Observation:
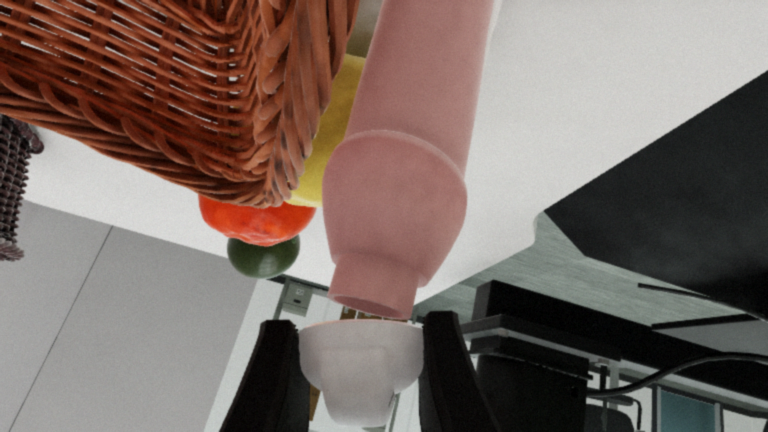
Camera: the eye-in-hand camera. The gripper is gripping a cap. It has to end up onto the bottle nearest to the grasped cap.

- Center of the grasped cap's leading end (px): (363, 330)
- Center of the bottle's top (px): (368, 307)
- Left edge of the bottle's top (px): (326, 296)
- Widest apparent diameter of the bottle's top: 87 px
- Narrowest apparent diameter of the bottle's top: 14 px
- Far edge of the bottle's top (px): (367, 313)
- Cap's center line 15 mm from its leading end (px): (361, 403)
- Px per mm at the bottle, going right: 4.5
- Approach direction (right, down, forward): [0.24, -0.90, 0.36]
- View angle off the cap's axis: 80.3°
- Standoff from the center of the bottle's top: 4.7 mm
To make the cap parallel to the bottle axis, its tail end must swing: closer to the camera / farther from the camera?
Farther
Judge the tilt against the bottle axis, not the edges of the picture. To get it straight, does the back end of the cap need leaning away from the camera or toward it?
Away from the camera
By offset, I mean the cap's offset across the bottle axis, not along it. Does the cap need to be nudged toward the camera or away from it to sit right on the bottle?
Toward it
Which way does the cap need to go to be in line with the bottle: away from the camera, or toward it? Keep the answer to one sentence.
It needs to go toward the camera.
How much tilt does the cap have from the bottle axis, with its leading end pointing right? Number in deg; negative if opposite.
-13.8
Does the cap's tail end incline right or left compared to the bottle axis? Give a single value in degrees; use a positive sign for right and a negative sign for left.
13.8
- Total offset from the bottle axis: 4.1 mm
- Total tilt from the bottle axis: 14.4°
